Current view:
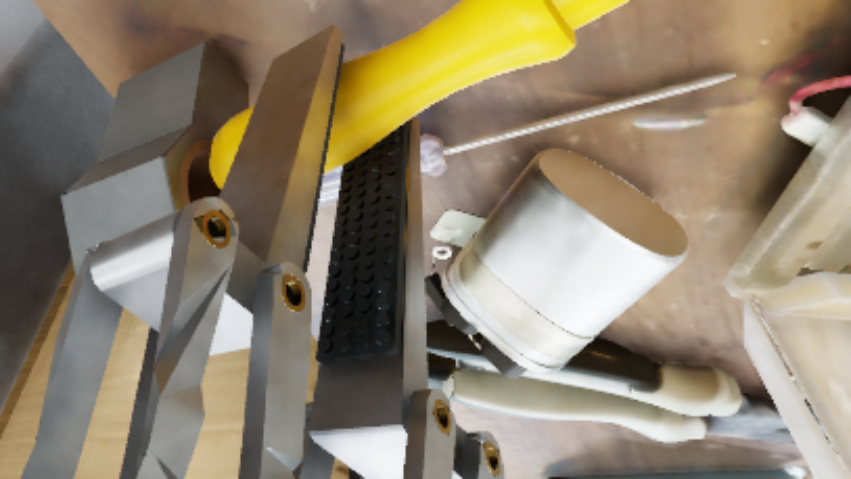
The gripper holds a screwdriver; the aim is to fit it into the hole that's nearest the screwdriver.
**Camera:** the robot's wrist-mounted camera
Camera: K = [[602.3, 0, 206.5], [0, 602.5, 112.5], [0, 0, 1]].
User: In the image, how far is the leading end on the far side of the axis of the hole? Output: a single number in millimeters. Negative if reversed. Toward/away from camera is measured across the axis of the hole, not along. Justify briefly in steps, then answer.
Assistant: Leading end at (225, 173), hole at (219, 200)
Gap along the axis ≈ 1.3 mm
Pushed straight in, it lands at (221, 174)
Its miss has a component of 10.1 px to the far side
Scale that way ≈ 1.64 px/mm
Offset = 10.1 / 1.64 = 6.2 mm
=> 6.2
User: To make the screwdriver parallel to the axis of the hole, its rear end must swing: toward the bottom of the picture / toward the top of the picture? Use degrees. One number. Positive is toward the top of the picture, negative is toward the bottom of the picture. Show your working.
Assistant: Leading end at (225, 173)
50 mm back along its center line: (353, 103)
If it were straight, that would be at (369, 123)
The difference has a component of 23.1 px toward the top of the picture
At about 3.61 px/mm, that's 23.1 / 3.61 = 6.4 mm
Its rear end leans asin(6.4 / 50) = 7° that way, so its leading end points toward the bottom of the picture
=> -7
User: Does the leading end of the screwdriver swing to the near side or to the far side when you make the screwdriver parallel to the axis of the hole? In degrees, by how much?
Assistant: near side, 7°
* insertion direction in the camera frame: [-0.80, 0.33, 0.50]
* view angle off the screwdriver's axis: 53°
